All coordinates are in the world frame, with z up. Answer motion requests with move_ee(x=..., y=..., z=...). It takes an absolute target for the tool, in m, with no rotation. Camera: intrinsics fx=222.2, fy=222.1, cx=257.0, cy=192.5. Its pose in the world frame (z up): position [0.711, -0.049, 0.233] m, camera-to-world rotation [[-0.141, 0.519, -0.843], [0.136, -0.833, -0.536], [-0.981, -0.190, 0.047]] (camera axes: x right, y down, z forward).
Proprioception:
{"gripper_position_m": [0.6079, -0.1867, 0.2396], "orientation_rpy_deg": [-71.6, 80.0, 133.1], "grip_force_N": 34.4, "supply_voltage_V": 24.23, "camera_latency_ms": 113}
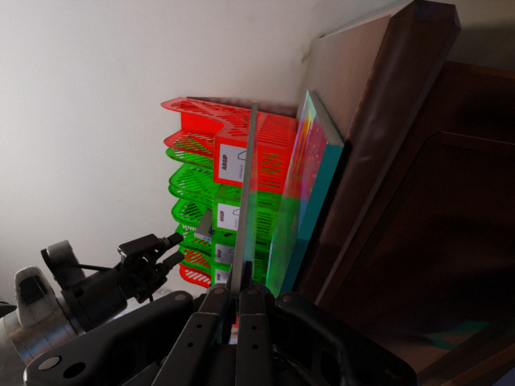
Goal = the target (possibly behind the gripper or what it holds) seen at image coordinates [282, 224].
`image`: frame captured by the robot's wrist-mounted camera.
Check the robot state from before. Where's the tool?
[0.6079, -0.1867, 0.2396]
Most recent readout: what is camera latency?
113 ms
